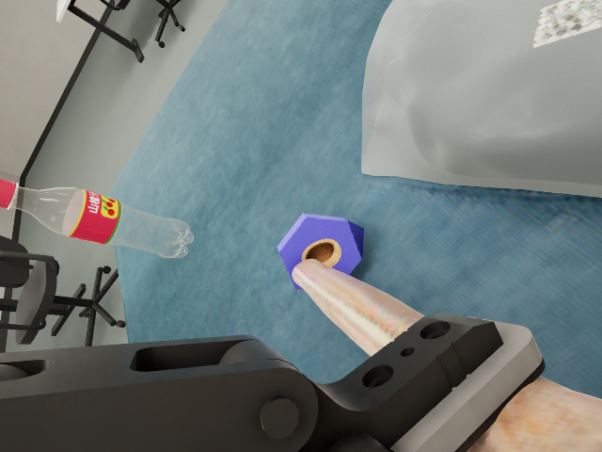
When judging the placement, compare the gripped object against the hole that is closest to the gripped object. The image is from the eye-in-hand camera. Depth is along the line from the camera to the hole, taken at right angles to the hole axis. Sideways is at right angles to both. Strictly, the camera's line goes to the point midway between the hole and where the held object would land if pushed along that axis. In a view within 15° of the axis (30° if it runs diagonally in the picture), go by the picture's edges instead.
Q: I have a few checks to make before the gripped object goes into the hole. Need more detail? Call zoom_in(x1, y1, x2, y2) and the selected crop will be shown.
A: zoom_in(230, 210, 370, 350)
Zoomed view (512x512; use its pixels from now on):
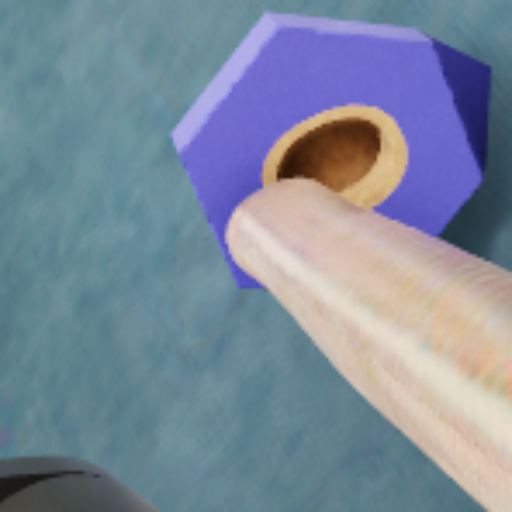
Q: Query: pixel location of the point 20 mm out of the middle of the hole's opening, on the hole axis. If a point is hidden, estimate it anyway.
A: [355, 195]
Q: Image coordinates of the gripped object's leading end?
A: [282, 226]
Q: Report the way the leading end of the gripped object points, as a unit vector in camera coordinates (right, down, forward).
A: [-0.16, 0.00, 0.99]
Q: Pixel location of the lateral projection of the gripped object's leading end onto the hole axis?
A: [339, 172]
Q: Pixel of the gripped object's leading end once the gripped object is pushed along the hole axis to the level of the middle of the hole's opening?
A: [279, 220]
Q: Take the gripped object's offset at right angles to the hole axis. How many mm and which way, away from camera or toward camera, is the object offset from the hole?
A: 4.1 mm away from the camera.
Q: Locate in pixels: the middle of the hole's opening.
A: [335, 167]
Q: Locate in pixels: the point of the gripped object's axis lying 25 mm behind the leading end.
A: [302, 241]
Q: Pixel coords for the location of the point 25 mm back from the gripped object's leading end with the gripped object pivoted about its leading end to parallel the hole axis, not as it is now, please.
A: [304, 267]
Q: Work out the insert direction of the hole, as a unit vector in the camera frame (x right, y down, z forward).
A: [-0.17, -0.23, 0.96]
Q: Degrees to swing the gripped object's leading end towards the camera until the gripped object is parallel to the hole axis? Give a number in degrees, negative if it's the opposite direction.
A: +12
